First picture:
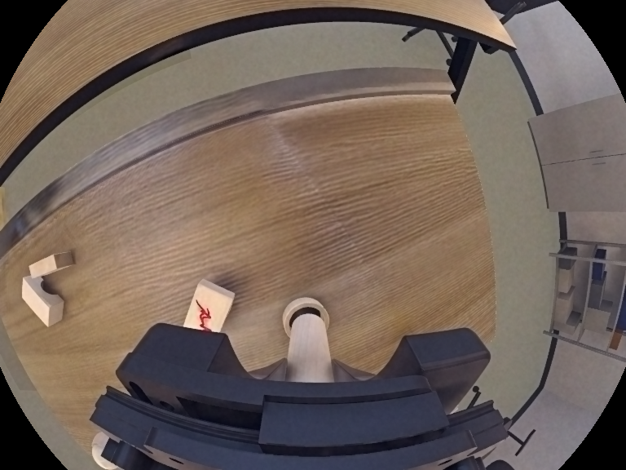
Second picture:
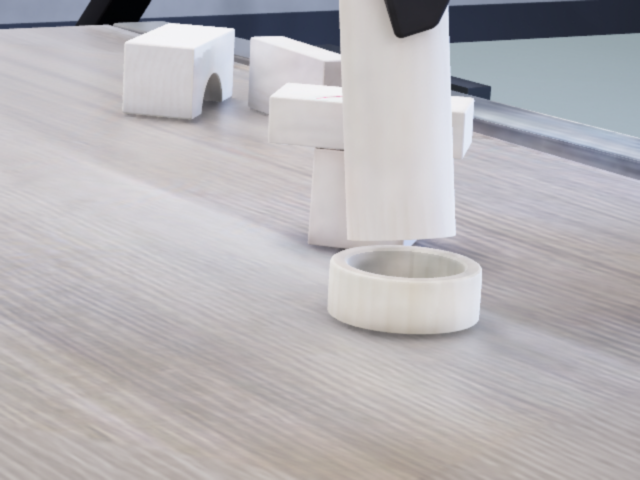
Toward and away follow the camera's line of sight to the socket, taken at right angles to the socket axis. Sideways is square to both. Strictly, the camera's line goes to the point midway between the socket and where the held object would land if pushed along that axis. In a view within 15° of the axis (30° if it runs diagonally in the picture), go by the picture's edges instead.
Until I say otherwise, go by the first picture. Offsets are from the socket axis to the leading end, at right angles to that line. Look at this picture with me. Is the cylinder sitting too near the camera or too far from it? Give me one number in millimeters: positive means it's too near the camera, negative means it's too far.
-2 mm
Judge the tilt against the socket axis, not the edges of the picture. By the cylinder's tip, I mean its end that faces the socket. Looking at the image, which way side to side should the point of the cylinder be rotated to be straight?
Left
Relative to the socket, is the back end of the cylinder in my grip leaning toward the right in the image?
No
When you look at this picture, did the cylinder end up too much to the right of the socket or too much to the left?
left
